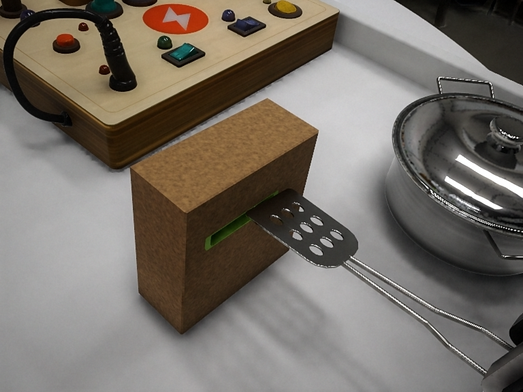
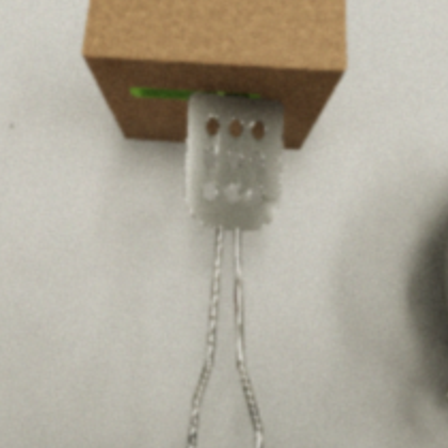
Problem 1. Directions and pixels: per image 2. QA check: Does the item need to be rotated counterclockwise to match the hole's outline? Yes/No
Yes

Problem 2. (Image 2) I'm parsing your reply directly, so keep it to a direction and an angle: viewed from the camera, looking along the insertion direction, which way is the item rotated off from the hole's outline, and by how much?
clockwise 8°

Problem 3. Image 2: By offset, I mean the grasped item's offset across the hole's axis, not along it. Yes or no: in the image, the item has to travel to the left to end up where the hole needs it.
Yes

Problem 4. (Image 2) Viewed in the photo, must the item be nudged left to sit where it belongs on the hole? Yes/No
Yes

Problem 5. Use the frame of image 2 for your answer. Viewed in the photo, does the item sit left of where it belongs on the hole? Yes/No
No

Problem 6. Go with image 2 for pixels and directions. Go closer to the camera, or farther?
Farther.

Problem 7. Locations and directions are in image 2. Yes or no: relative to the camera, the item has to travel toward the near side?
No

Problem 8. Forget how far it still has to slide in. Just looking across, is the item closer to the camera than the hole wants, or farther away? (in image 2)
closer
